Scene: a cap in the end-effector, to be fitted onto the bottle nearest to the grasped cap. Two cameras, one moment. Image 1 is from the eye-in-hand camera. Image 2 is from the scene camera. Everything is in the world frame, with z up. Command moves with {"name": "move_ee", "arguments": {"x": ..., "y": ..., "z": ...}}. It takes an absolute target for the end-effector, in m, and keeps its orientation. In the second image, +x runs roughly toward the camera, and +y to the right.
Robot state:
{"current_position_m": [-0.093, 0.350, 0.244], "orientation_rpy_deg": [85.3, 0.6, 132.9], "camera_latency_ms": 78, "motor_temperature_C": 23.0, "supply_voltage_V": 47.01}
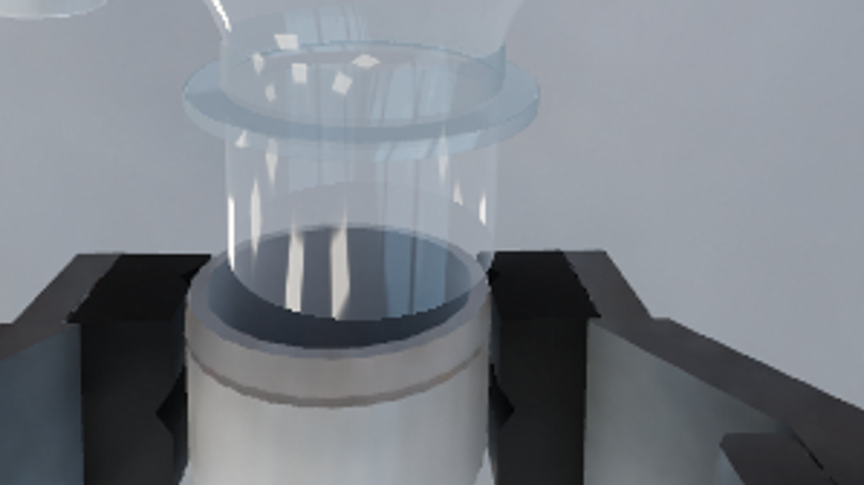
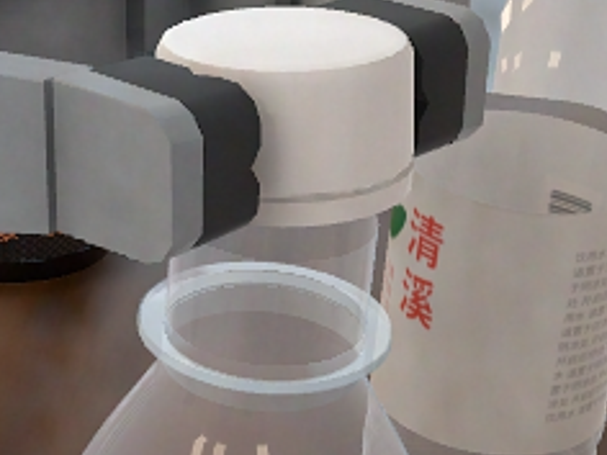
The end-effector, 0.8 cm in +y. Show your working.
Now at [-0.093, 0.350, 0.244]
Move by [0.000, 0.008, 0.000]
x: -0.093 + 0.000 = -0.093
y: 0.350 + 0.008 = 0.358
z: 0.244 + 0.000 = 0.244
=> {"name": "move_ee", "arguments": {"x": -0.093, "y": 0.358, "z": 0.244}}

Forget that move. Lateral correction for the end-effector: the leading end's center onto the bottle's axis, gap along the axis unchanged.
{"name": "move_ee", "arguments": {"x": -0.097, "y": 0.350, "z": 0.244}}
